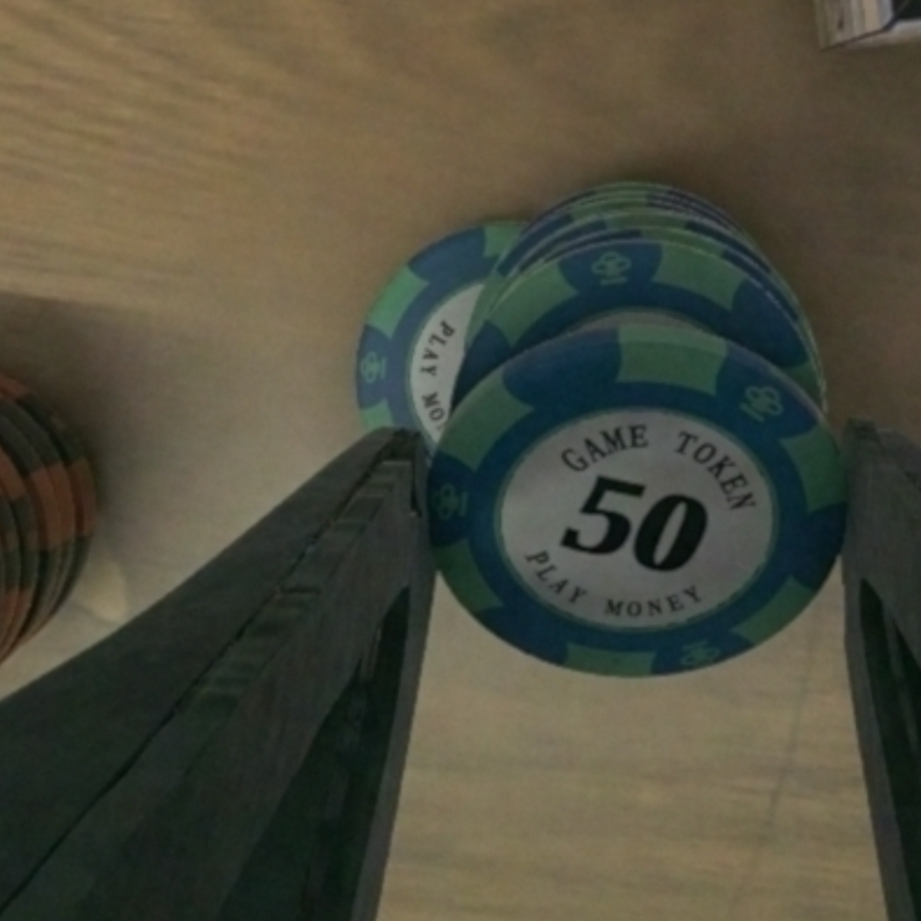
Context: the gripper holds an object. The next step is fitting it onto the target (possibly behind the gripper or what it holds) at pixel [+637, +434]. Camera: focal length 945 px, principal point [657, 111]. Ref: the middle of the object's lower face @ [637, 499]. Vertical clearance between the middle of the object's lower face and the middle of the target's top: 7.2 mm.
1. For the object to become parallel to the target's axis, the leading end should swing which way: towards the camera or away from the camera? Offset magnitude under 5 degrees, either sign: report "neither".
away

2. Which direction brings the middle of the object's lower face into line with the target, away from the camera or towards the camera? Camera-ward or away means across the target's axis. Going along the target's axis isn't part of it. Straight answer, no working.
towards

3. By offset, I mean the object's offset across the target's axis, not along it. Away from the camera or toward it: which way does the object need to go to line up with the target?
toward
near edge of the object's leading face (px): [634, 320]
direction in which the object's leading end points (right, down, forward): [-0.02, -0.34, 0.94]
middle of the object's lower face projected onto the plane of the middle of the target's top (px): [636, 471]
